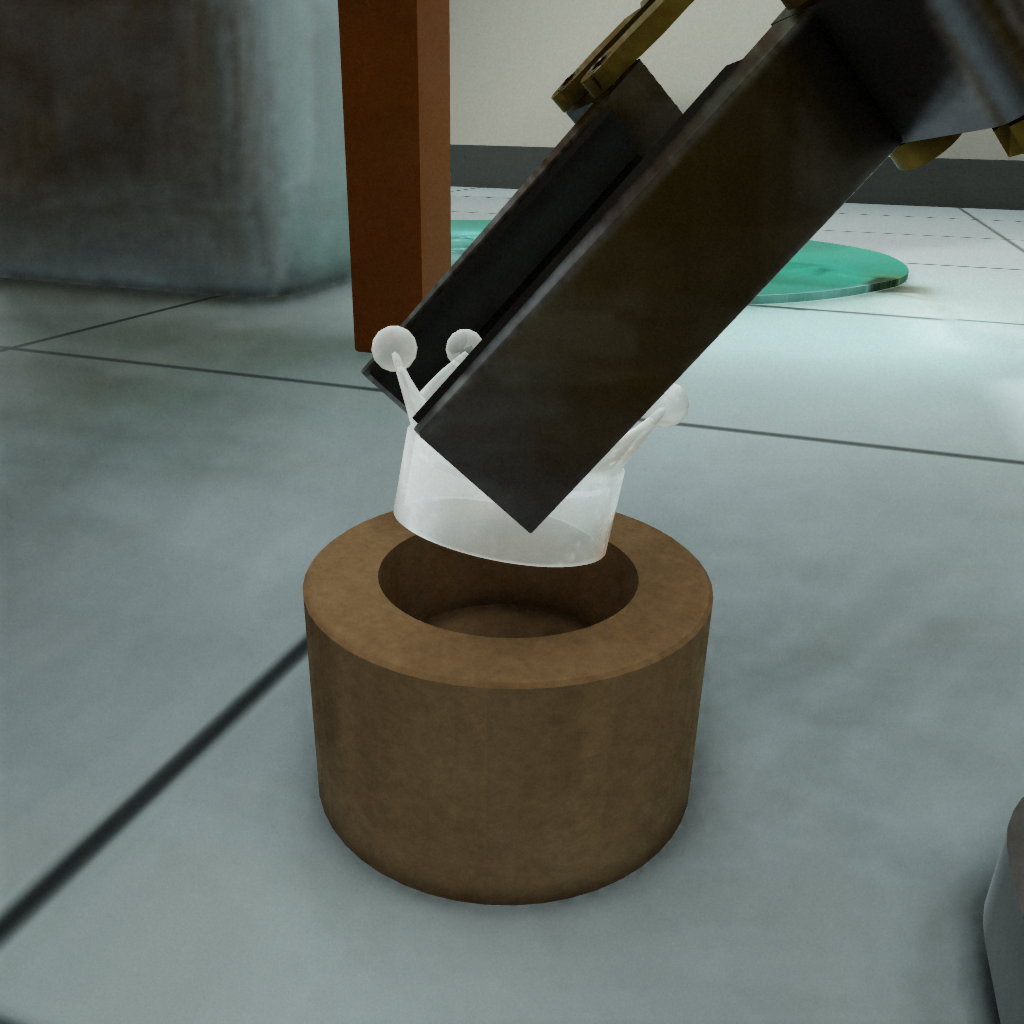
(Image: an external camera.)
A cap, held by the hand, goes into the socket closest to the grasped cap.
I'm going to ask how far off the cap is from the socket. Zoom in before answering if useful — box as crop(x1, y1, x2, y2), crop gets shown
crop(190, 370, 750, 930)
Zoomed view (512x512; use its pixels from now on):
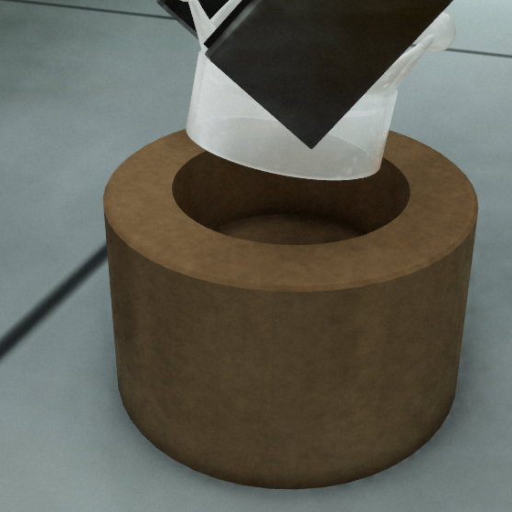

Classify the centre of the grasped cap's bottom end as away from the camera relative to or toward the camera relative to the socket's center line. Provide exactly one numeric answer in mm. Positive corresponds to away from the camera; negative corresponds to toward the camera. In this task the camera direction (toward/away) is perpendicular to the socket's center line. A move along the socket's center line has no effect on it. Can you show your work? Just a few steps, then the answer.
Bottom at (283,145), socket at (291,183)
Gap along the axis ≈ 5.0 mm
Pushed straight in, it lands at (283,168)
Its miss has a component of 14.4 px away from the camera
Scale that way ≈ 2.28 px/mm
Offset = 14.4 / 2.28 = 6.3 mm
So: 6.3

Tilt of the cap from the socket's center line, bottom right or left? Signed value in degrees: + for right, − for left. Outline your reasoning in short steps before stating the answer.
Bottom at (283,145)
10 mm back along its center line: (293,96)
If it were straight, that would be at (284,97)
The difference has a component of 9.0 px right
At about 5.2 px/mm, that's 9.0 / 5.2 = 1.7 mm
Its upper end leans asin(1.7 / 10) = 10° that way, so its bottom points left
So: -10

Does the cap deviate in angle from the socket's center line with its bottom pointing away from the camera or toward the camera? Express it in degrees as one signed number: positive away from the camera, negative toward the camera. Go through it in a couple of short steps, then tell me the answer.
Bottom at (283,145)
10 mm back along its center line: (293,96)
If it were straight, that would be at (284,97)
The difference has a component of 2.7 px away from the camera
At about 1.86 px/mm, that's 2.7 / 1.86 = 1.5 mm
Its upper end leans asin(1.5 / 10) = 9° that way, so its bottom points toward the camera
So: -9
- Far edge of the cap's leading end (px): (282,120)
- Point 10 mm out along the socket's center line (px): (292,135)
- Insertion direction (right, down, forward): [-0.02, 0.92, 0.39]
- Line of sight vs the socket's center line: 63°
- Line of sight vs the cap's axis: 74°
